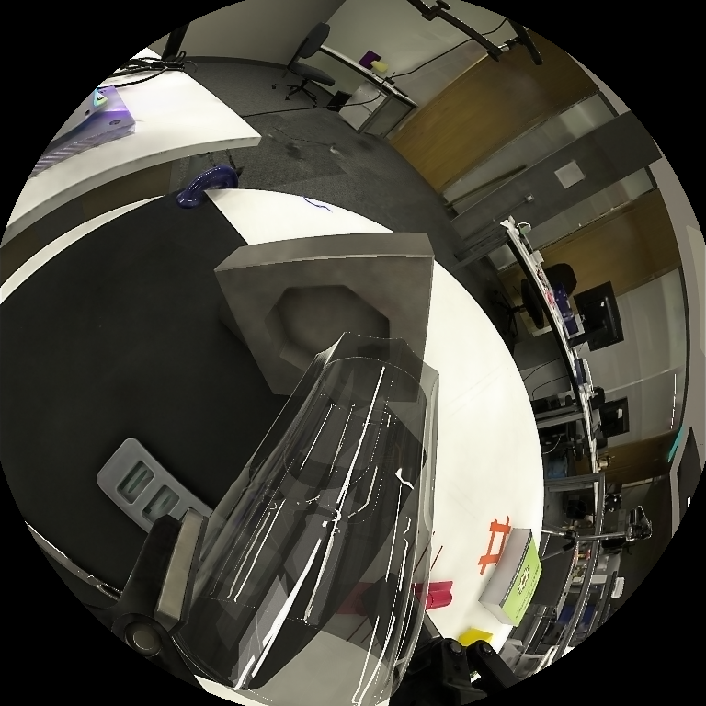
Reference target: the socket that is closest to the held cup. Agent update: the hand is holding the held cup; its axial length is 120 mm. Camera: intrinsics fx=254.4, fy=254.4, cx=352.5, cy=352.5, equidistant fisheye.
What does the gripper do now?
Tilt the held cup's tail end 9 degrees right, pivoting on its leading end. Move the held cup 27 mm left and 4 mm closer to the camera. Then push it straight in.
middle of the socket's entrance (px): (326, 339)
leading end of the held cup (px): (376, 378)
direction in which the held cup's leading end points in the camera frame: [0.29, -0.69, 0.66]
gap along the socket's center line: 15 mm
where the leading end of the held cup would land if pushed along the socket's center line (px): (378, 355)
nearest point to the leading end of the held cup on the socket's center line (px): (320, 361)
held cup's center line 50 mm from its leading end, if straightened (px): (365, 484)
